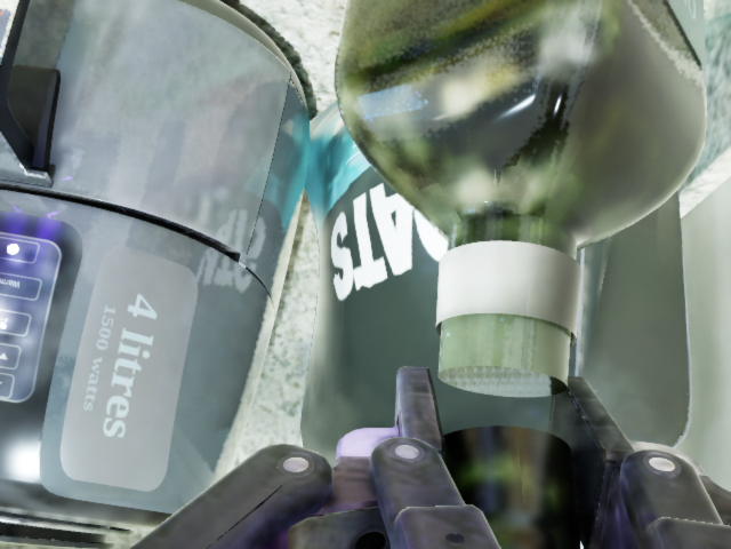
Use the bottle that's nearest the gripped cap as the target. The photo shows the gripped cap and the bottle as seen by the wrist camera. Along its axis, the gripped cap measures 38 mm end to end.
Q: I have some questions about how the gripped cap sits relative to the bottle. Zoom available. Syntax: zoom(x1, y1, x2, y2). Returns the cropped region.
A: zoom(350, 239, 660, 549)
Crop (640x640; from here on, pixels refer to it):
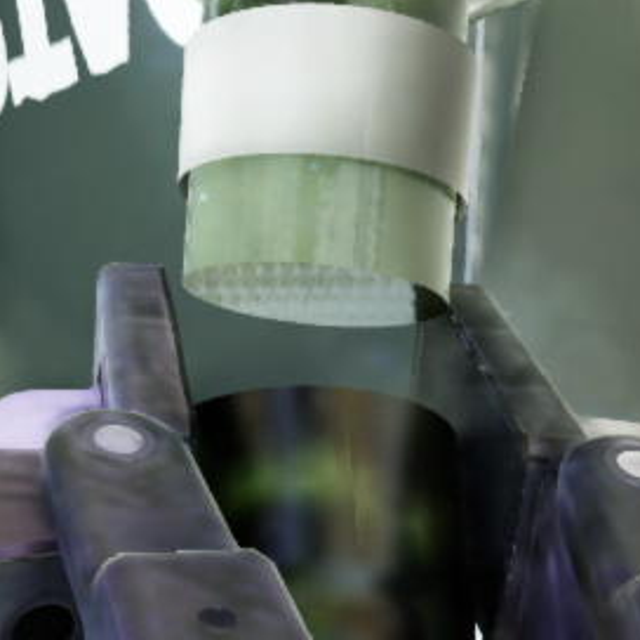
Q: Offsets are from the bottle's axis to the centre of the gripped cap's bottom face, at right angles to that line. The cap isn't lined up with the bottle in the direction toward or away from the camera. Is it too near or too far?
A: Too far
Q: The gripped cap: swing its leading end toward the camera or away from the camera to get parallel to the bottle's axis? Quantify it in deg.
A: toward, 14 degrees
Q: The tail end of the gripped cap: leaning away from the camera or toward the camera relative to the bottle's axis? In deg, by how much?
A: toward, 14 degrees
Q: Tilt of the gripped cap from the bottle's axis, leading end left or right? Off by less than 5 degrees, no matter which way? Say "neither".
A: left
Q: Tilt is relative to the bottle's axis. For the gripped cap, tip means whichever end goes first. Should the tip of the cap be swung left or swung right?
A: It should be swung right.
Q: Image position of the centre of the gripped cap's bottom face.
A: (302, 447)
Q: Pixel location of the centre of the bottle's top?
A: (312, 296)
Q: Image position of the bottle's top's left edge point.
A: (180, 283)
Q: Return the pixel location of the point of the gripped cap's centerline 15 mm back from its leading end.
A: (311, 597)
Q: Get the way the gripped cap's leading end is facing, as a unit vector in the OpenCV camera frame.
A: [0.05, -0.81, 0.58]
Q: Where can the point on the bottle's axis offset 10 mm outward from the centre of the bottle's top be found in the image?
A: (306, 392)
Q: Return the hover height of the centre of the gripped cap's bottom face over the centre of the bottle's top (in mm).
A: 15.2 mm
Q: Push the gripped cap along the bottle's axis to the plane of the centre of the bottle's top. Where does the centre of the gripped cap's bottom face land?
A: (312, 301)
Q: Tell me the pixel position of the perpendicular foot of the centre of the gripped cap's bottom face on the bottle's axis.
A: (302, 444)
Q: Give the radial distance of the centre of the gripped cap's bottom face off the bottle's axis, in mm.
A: 2.2 mm
